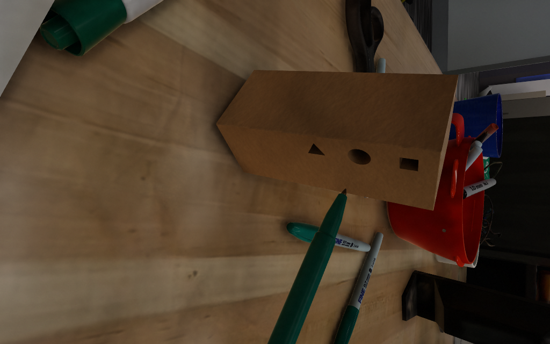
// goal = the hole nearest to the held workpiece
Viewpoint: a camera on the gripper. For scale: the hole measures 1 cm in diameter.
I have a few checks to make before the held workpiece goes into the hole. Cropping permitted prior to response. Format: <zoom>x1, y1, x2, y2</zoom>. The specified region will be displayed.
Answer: <zoom>280, 90, 460, 270</zoom>
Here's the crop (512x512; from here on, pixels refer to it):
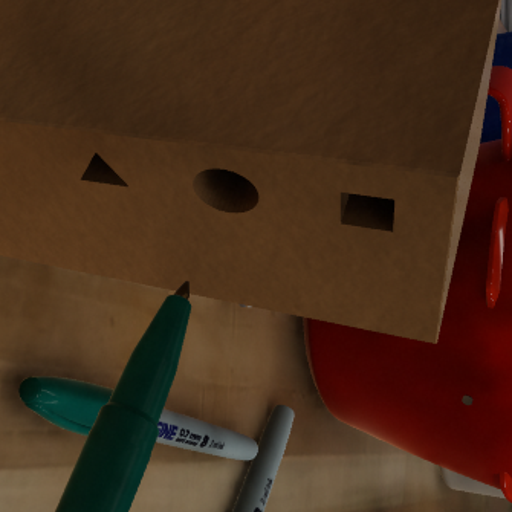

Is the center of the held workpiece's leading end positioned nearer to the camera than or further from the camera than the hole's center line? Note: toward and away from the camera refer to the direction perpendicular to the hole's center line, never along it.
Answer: nearer

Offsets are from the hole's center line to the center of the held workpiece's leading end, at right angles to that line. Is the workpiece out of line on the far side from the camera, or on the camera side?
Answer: On the camera side, 2.2 mm.

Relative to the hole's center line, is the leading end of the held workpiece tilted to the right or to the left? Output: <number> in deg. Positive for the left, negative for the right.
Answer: -1

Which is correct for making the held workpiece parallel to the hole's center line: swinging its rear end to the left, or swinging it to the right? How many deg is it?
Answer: right, 1°
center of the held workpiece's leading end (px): (187, 281)
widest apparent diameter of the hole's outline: 68 px
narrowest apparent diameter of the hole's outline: 41 px
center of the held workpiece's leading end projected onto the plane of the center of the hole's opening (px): (226, 182)
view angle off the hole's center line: 53°
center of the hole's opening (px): (225, 191)
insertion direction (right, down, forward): [0.41, -0.77, 0.48]

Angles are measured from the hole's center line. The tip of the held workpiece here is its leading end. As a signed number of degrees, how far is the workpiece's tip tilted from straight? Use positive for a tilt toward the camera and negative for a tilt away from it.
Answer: +6°

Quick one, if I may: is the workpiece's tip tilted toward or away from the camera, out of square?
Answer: Toward
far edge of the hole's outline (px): (218, 209)
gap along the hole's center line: 18.6 mm
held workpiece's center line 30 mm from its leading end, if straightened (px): (112, 475)
